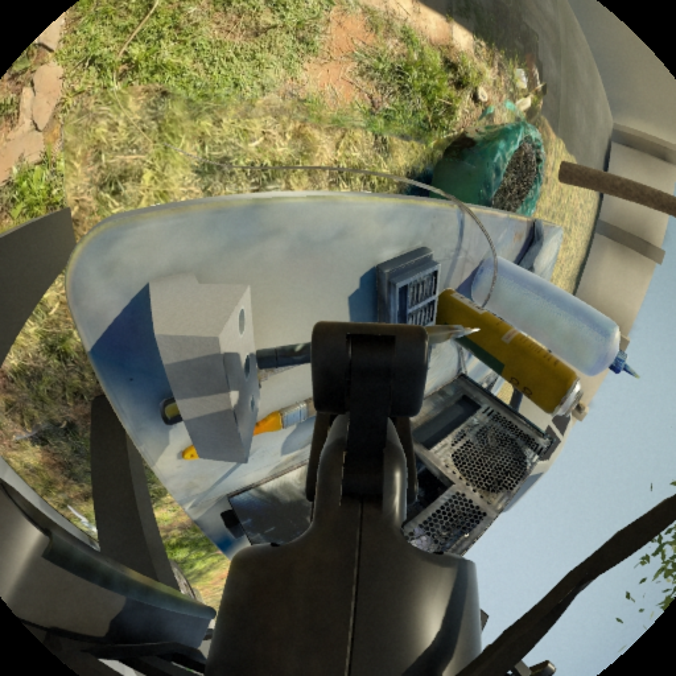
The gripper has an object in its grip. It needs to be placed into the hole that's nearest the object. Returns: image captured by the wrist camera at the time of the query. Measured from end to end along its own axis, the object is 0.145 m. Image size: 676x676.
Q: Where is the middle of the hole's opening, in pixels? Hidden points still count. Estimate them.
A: (247, 366)
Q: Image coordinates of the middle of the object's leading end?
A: (256, 359)
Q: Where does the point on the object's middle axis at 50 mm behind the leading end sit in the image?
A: (343, 347)
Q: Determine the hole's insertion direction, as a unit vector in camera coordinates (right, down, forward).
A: [-1.00, -0.04, -0.07]
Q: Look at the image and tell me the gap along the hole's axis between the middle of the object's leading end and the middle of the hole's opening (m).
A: 0.0049 m
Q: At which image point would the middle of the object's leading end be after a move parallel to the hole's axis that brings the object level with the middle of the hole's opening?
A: (248, 359)
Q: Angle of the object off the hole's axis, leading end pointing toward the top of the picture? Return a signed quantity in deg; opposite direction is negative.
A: -10
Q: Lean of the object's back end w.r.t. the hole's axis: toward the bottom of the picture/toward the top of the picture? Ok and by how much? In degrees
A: Up, 10°
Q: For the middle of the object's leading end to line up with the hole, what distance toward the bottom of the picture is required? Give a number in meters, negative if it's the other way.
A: 0.0042
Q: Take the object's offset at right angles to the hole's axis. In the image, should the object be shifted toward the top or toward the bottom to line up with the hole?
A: Toward the bottom
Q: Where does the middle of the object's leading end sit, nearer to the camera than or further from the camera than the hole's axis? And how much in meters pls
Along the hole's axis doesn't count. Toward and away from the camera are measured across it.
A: Hard to tell from this view: probably between 0.0020 m nearer and 0.0120 m further. I'd look again from closer, or from another side.
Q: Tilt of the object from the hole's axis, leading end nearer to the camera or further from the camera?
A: Nearer
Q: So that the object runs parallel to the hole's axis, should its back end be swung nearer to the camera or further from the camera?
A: Nearer
